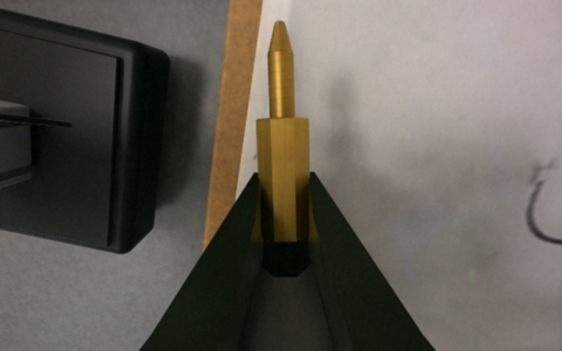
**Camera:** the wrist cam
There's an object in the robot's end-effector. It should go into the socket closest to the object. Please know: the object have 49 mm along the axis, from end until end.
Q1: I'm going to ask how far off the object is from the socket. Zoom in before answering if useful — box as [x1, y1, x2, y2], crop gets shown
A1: [150, 71, 430, 351]
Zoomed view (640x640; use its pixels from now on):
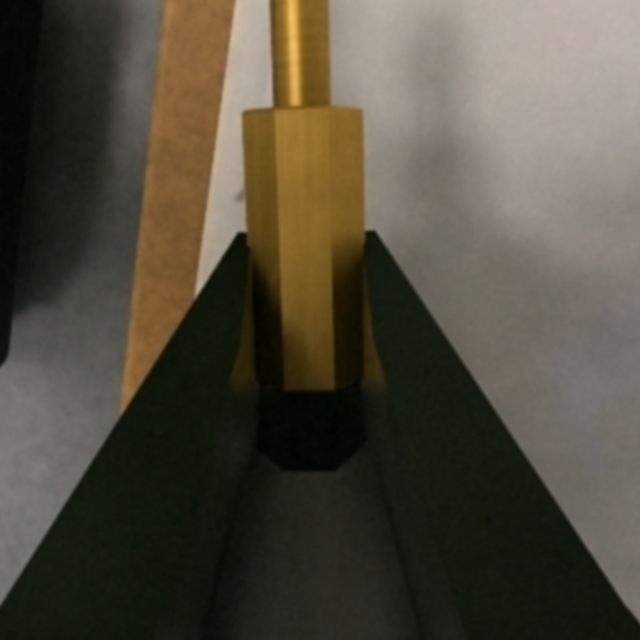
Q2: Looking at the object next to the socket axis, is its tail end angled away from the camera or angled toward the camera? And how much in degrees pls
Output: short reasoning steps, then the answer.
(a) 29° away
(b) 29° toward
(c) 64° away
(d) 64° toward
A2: If it were straight, the object would be seen about 41° from end-on
It's seen about 70° from end-on
Its tail end leans 70 - 41 = 29° away from the camera, so its leading end points toward the camera
Final answer: a
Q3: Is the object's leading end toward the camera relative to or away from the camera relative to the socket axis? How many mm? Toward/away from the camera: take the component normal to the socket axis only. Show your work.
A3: Leading end at (310, 371), socket at (309, 416)
Gap along the axis ≈ 4.0 mm
Pushed straight in, it lands at (310, 395)
Its miss has a component of 21.4 px away from the camera
Scale that way ≈ 7.31 px/mm
Offset = 21.4 / 7.31 = 2.9 mm
Final answer: Away, 2.9 mm
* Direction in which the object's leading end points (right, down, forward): [0.03, 0.99, 0.14]
